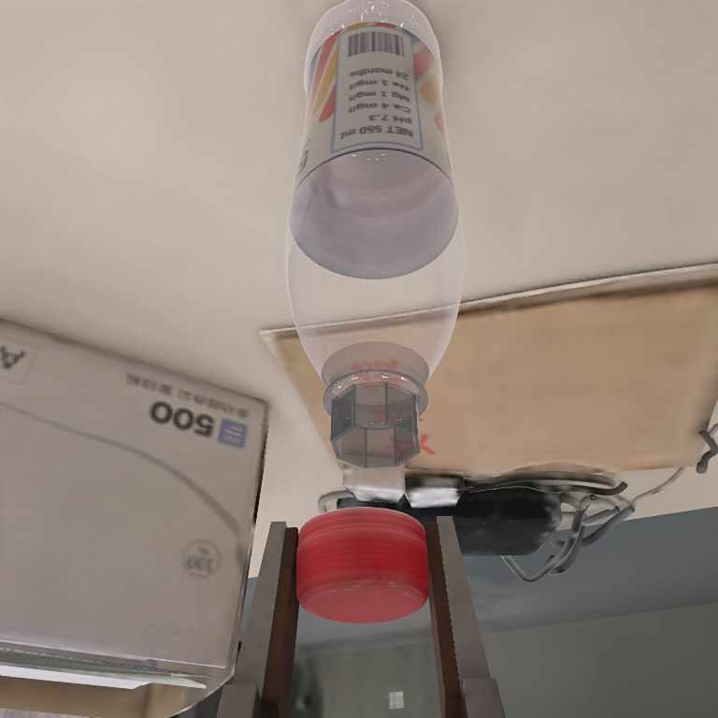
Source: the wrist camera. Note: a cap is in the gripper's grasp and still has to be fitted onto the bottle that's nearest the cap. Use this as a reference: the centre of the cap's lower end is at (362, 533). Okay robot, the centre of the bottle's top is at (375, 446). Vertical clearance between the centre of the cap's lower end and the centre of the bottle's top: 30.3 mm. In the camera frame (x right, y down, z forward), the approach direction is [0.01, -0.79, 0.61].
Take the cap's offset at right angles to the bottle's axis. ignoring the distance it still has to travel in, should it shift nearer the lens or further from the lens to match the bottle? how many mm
further from the lens, 9.1 mm

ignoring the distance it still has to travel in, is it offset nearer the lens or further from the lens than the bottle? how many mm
nearer the lens, 9.1 mm

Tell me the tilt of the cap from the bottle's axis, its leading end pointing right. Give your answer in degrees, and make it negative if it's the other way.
-1

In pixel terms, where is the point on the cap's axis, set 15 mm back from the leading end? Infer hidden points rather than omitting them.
(363, 593)

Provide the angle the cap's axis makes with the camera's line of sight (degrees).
67°

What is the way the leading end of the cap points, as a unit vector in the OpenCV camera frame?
[-0.01, -0.79, 0.61]

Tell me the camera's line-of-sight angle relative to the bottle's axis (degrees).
60°

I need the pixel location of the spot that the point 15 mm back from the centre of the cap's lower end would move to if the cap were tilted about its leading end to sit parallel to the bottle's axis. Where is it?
(361, 593)

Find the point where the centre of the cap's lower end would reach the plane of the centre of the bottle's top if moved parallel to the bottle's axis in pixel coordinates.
(362, 430)
